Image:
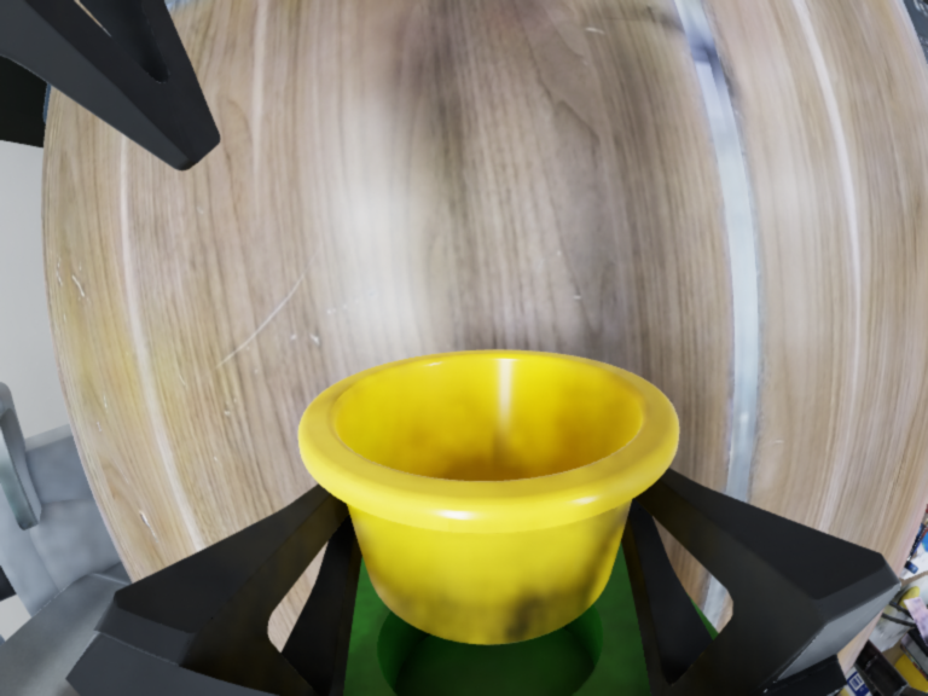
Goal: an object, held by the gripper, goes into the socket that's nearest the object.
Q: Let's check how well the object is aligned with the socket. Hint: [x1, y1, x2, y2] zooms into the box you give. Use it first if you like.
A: [300, 286, 710, 696]
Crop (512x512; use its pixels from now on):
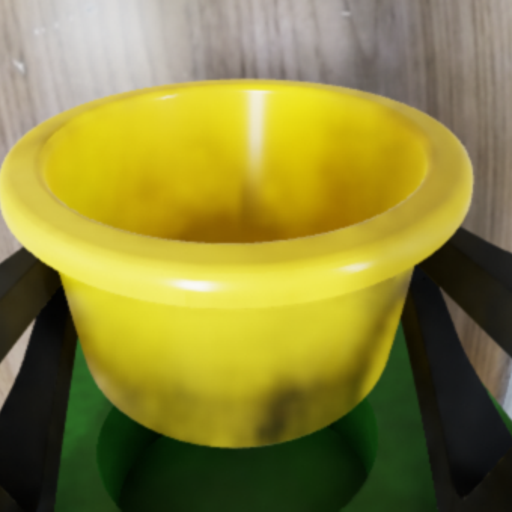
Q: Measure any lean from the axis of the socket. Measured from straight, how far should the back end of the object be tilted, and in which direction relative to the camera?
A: 4.8°, away from the camera
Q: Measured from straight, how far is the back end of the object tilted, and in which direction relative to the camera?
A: 4.8°, toward the camera
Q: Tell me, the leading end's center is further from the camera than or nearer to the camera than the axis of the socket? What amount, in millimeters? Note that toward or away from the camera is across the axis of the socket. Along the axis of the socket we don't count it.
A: 0.8 mm nearer
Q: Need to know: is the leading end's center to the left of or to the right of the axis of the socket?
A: right
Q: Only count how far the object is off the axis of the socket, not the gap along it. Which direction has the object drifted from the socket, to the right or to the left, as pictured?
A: It has drifted to the right.
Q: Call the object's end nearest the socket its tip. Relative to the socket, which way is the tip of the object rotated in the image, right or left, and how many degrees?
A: Left, 4.2 degrees
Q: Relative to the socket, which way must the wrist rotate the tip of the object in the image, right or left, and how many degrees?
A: Right, 4.2 degrees
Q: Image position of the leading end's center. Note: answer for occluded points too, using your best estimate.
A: (237, 332)
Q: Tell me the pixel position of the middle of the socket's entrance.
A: (235, 433)
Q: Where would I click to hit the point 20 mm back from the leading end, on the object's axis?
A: (236, 261)
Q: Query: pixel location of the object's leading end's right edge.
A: (379, 317)
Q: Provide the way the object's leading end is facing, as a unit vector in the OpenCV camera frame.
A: [0.04, 0.97, 0.25]
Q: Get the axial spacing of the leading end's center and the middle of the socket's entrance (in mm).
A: 35.4
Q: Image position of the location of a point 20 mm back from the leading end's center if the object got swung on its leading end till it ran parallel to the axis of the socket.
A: (228, 257)
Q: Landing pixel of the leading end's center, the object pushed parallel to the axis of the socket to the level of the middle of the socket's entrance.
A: (248, 434)
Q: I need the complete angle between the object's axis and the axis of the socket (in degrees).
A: 6.4
